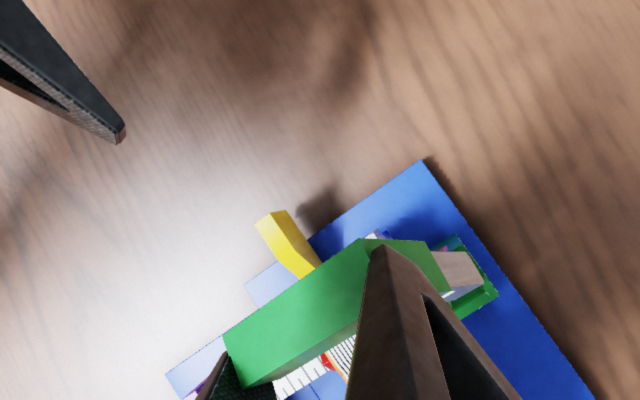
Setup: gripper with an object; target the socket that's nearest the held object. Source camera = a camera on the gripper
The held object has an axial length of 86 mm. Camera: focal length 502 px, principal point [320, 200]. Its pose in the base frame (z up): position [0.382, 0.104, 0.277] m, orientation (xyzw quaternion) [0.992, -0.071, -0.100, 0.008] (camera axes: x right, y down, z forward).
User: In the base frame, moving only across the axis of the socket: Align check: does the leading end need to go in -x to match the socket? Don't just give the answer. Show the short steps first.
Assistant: Move right ≈ -2.8 mm, along [0.99, -0.15, 0.00]
Move down in the image ≈ 5.7 mm, along [-0.15, -0.99, 0.00]
x: -2.8 × 0.99 + 5.7 × -0.15 = -3.6 mm
So: Yes
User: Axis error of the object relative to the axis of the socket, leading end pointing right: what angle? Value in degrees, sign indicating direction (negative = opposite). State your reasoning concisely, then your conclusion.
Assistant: Leading end at [465, 275]
50 mm back along its center line: [408, 280]
If it were straight, that would be at [479, 304]
The difference has a component of 70.9 px left
At about 3.3 px/mm, that's 70.9 / 3.3 = 21.5 mm
Its back end leans asin(21.5 / 50) = 25° that way, so its leading end points right
So: 25
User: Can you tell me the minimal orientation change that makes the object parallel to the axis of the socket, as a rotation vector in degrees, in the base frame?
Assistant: [10, 24, 0]
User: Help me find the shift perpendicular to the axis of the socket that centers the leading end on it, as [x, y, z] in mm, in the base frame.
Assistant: [-3.6, -5.3, 0.0]
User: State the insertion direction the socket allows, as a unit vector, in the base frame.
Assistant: [0.00, 0.00, -1.00]
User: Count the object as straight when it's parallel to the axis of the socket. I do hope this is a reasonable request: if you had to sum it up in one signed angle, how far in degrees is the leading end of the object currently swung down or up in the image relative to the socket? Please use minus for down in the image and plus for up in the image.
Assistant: -6°
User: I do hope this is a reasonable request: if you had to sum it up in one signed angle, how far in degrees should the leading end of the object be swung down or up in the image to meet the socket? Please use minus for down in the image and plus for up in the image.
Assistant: +6°
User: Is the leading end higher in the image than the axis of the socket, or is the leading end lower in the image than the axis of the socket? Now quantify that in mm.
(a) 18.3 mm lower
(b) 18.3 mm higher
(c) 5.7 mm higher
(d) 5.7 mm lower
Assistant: c
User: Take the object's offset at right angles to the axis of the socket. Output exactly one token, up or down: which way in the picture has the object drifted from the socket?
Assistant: up
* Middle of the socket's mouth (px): [456, 285]
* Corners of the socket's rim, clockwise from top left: [428, 279], [461, 258], [485, 290], [451, 312]
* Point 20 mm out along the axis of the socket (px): [460, 295]
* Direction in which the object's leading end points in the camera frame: [0.60, 0.09, 0.80]
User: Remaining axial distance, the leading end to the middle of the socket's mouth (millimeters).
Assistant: Unclear when looking along the axis: roughly 2 to 25 mm. A side view would settle it.
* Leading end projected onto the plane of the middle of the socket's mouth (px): [463, 271]
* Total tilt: 26 deg
